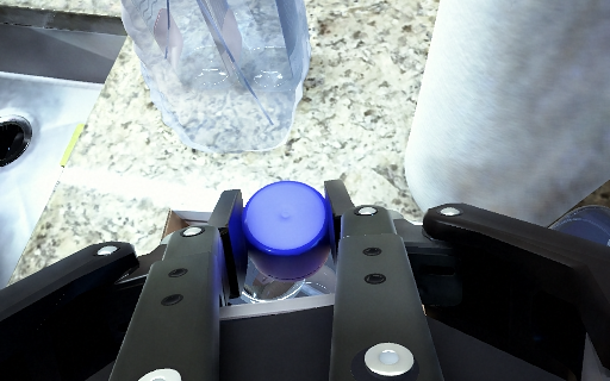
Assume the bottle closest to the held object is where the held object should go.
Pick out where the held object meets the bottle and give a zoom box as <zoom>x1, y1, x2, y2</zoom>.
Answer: <zoom>200, 130, 400, 330</zoom>
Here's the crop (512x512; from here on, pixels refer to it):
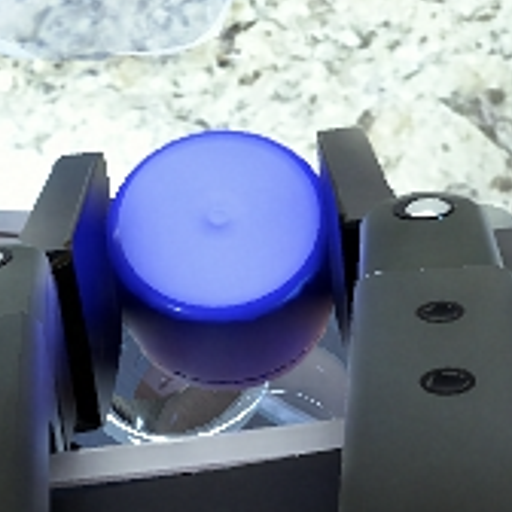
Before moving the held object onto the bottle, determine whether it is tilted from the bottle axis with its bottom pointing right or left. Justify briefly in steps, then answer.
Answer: Bottom at (229, 296)
20 mm back along its center line: (219, 223)
If it were straight, that would be at (205, 252)
The difference has a component of 13.0 px right
At about 7.91 px/mm, that's 13.0 / 7.91 = 1.6 mm
Its tail end leans asin(1.6 / 20) = 5° that way, so its bottom points left
So: Left
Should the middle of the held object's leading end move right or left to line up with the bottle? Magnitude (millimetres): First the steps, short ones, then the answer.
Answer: Bottom at (229, 296), bottle at (149, 321)
Gap along the axis ≈ 5.3 mm
Pushed straight on, it lands at (234, 306)
Its miss has a component of 85.5 px right
Scale that way ≈ 6.75 px/mm
Offset = 85.5 / 6.75 = 12.7 mm
So: 12.7 mm left
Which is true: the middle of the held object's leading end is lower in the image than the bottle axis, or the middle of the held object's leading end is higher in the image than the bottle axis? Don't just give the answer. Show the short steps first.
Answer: Bottom at (229, 296), bottle at (149, 321)
Gap along the axis ≈ 5.3 mm
Pushed straight on, it lands at (234, 306)
Its miss has a component of 12.6 px toward the top of the picture
Scale that way ≈ 6.69 px/mm
Offset = 12.6 / 6.69 = 1.9 mm
So: Higher
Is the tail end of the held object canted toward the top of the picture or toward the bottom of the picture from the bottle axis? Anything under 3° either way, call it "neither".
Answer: Up
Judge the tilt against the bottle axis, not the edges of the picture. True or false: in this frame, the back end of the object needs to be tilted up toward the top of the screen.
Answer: False
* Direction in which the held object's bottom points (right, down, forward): [0.03, 0.57, 0.82]
